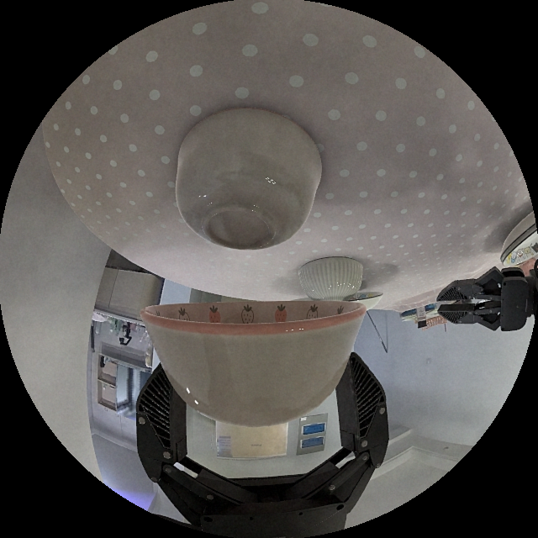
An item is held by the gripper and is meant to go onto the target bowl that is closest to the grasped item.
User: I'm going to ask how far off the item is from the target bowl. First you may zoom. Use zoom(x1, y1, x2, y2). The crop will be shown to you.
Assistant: zoom(160, 110, 480, 430)
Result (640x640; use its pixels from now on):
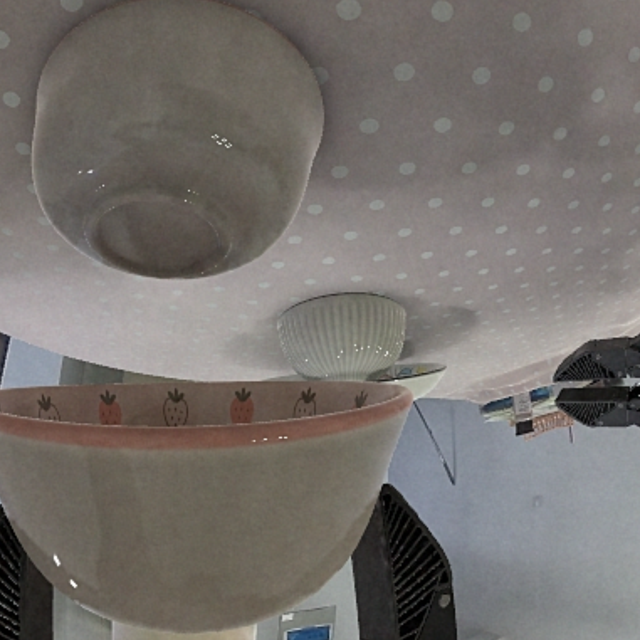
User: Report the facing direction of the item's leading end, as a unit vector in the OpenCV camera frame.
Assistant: [-0.02, -0.99, 0.12]
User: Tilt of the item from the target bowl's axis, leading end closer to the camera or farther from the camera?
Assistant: Closer
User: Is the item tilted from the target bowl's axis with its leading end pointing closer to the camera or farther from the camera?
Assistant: Closer
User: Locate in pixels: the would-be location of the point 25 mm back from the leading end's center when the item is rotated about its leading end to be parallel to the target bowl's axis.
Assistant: (181, 477)
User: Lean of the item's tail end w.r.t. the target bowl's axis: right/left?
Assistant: Right
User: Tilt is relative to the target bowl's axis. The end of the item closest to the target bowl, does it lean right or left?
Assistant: It leans left.
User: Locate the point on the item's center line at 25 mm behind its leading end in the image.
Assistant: (189, 473)
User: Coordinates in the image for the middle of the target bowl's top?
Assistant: (155, 243)
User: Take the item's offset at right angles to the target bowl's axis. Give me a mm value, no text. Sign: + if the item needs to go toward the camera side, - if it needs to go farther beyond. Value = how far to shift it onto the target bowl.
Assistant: 3
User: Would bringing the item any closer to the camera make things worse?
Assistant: No
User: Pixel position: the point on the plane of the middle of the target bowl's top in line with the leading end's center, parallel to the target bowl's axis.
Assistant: (197, 252)
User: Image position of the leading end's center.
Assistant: (186, 392)
